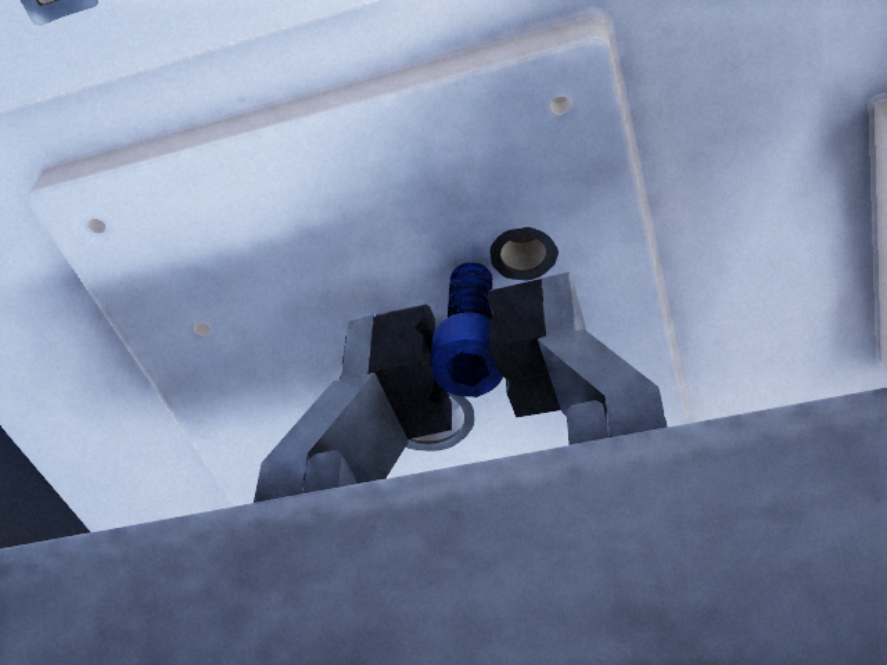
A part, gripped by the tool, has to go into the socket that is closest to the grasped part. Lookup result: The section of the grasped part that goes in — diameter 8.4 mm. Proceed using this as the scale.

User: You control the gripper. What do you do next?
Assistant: Swing the part's back end 2.1 degrees right and 3.8 degrees away from the camera, pivoting on its leading end. Move the part 10 mm right and 3 mm towards the camera. Then slide it straight in.
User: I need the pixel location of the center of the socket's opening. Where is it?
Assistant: (523, 254)
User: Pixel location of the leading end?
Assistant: (471, 278)
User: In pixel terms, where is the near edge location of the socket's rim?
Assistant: (523, 235)
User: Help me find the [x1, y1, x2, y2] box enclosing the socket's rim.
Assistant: [500, 236, 546, 273]
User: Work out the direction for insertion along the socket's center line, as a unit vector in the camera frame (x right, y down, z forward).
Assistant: [0.03, -0.65, 0.76]
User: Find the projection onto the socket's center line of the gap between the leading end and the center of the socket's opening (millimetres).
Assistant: 3 mm
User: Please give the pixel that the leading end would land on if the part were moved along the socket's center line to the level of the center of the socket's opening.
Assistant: (471, 270)
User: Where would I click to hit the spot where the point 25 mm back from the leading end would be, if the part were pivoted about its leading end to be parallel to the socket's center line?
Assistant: (470, 365)
